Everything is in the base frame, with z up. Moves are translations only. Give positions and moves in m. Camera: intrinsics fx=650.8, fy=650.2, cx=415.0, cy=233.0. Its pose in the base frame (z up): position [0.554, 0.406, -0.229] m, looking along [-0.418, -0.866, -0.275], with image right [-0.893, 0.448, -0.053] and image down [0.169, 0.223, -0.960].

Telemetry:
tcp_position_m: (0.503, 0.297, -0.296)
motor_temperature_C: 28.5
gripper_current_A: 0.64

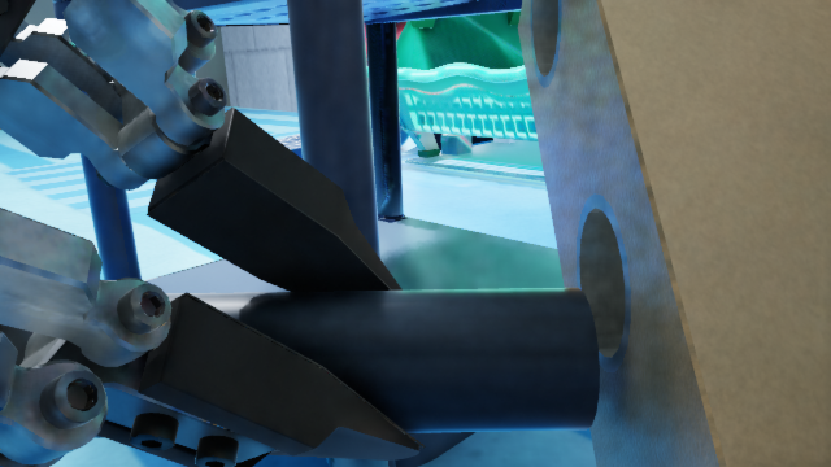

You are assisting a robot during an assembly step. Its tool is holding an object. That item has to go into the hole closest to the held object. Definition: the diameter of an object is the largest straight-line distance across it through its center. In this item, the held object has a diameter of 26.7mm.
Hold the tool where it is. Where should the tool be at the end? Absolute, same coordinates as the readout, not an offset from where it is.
(0.503, 0.297, -0.296)

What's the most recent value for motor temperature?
28.5 C
